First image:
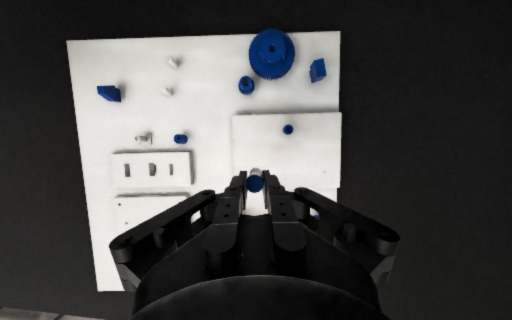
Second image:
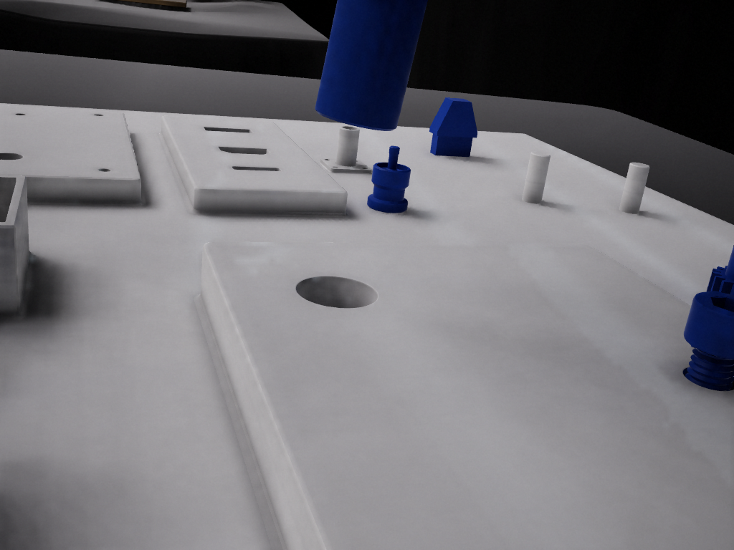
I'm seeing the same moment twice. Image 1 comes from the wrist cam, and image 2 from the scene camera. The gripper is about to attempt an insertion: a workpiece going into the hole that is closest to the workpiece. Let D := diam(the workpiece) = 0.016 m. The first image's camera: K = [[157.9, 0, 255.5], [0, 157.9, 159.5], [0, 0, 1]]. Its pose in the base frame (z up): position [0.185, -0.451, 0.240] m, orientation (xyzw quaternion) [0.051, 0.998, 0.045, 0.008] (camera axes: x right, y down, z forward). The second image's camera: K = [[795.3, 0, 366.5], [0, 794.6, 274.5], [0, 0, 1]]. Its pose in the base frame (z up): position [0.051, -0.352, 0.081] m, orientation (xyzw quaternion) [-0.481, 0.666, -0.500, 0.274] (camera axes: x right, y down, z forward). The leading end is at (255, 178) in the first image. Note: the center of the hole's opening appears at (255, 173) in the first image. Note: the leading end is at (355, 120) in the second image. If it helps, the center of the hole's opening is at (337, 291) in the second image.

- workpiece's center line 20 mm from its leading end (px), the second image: (379, 13)
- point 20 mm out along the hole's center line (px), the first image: (255, 176)
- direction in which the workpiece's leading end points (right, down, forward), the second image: [-0.23, 0.92, 0.32]
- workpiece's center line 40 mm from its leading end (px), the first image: (254, 182)
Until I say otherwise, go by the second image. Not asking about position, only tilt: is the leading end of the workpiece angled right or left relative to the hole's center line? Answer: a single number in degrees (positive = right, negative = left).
-6
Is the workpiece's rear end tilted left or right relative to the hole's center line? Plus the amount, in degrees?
right, 6 degrees
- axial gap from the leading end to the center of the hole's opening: 3.53 cm
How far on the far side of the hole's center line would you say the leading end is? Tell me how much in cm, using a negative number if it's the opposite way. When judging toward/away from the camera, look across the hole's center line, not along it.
0.04
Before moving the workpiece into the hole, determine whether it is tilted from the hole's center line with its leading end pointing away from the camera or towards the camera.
towards
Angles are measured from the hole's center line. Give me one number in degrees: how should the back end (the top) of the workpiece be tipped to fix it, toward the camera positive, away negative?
+2°
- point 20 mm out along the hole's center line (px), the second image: (347, 197)
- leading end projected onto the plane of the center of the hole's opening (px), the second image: (336, 290)
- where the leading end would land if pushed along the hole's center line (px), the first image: (255, 173)
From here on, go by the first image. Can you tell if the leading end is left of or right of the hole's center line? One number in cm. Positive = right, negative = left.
-0.04
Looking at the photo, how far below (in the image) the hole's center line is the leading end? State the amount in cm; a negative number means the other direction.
0.00
